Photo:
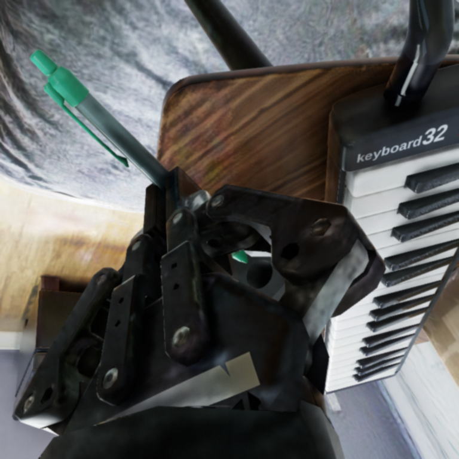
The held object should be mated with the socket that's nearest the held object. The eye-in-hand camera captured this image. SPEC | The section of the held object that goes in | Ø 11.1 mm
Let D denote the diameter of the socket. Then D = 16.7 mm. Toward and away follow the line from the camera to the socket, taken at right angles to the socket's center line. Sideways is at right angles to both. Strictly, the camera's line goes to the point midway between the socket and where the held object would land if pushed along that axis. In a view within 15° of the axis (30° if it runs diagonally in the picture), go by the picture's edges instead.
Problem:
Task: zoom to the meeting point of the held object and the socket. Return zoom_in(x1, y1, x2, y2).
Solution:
zoom_in(210, 220, 310, 320)
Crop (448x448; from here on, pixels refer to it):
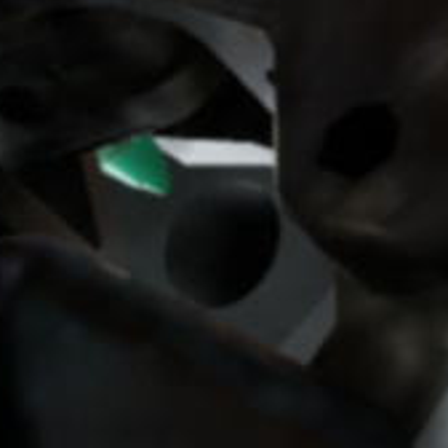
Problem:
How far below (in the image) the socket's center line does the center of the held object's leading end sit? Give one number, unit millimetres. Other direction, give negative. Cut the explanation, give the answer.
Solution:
-2
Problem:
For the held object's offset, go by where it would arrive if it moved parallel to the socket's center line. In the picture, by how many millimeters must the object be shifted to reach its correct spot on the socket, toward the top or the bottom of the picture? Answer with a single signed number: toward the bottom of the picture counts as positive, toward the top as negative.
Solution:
+2 mm
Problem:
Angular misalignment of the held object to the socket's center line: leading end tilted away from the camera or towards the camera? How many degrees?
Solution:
9.6 degrees towards
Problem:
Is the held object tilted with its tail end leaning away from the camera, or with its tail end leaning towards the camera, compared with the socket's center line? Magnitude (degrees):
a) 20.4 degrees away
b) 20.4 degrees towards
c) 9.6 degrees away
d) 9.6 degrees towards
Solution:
c
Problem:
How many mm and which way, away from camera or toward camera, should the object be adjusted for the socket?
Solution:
10 mm toward the camera.
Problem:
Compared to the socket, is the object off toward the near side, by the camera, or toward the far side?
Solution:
Toward the far side, 10 mm.
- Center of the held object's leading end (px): [166, 188]
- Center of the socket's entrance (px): [221, 243]
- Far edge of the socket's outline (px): [177, 214]
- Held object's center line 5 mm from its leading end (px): [143, 165]
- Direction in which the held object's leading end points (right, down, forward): [0.58, 0.59, 0.55]
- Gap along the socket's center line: 3 mm
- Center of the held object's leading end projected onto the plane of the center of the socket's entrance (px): [180, 197]
